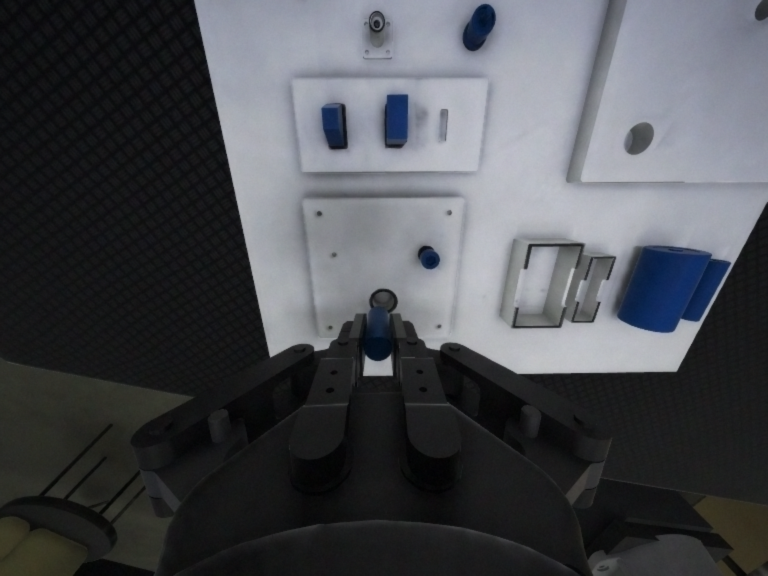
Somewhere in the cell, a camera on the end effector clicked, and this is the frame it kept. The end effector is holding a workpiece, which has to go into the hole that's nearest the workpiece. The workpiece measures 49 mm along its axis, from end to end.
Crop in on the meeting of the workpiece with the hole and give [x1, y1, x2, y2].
[320, 250, 430, 360]
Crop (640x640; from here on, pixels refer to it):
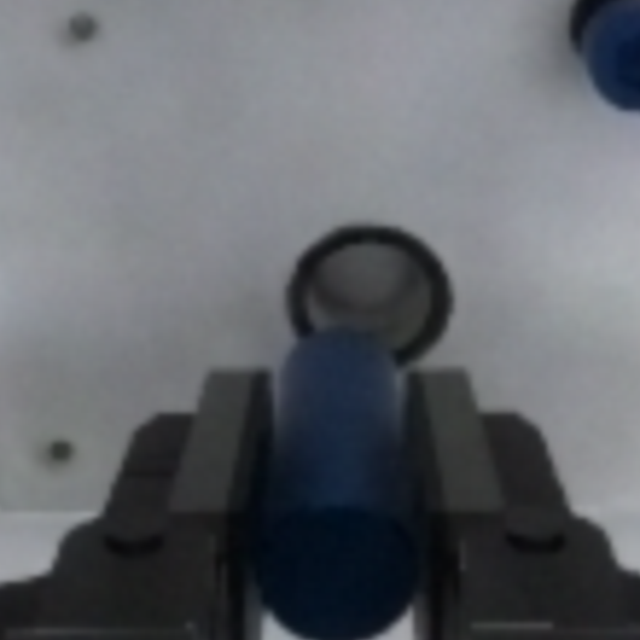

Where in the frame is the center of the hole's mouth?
(368, 301)

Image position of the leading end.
(339, 384)

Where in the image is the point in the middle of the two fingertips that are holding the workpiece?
(337, 477)

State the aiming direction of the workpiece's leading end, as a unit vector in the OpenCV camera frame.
[-0.02, -0.26, 0.97]

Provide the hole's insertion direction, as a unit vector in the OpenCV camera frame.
[-0.01, -0.36, 0.93]

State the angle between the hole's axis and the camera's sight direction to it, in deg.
24.4

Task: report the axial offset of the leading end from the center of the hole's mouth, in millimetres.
13.8

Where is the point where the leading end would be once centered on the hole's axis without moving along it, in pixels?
(369, 346)

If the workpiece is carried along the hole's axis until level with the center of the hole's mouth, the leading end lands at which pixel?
(340, 336)

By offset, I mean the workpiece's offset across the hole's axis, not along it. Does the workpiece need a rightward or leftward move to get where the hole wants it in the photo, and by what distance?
Rightward, 3.9 mm

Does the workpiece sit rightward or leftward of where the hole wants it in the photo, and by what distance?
Leftward, 3.9 mm

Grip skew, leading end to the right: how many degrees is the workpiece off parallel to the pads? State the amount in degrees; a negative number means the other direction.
0.0

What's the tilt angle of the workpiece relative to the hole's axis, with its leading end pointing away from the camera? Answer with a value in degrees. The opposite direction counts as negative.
6.2

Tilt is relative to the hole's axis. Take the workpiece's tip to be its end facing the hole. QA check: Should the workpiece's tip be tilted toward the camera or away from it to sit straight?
The tip should be tilted 6.2° toward the camera.

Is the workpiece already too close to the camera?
No
